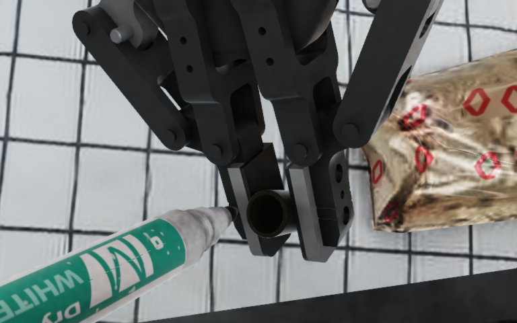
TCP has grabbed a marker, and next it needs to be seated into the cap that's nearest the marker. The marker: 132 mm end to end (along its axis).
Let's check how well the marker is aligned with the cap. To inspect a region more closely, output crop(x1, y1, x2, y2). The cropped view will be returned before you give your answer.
crop(160, 120, 330, 290)
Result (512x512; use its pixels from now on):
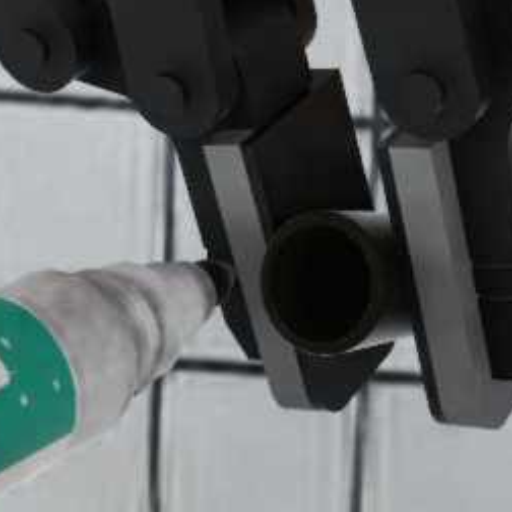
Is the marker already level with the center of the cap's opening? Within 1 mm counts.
no
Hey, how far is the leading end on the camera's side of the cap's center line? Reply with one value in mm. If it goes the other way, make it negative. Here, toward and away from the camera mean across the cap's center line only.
1.3
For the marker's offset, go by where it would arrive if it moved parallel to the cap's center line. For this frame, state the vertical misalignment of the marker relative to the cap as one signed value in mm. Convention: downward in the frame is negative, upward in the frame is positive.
+2.1 mm
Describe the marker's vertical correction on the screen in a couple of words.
Move it down
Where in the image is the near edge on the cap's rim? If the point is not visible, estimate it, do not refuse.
(370, 278)
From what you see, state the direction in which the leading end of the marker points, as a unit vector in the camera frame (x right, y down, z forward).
[0.49, -0.19, 0.85]
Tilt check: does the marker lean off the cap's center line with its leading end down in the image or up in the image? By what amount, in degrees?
12° up
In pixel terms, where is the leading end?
(230, 271)
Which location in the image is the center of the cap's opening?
(319, 283)
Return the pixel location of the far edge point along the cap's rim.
(269, 288)
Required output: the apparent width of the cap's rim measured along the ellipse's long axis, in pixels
118
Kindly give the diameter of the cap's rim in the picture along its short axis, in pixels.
101
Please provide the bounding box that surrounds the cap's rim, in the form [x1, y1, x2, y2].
[268, 224, 371, 342]
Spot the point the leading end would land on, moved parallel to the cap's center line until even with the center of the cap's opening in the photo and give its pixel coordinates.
(327, 263)
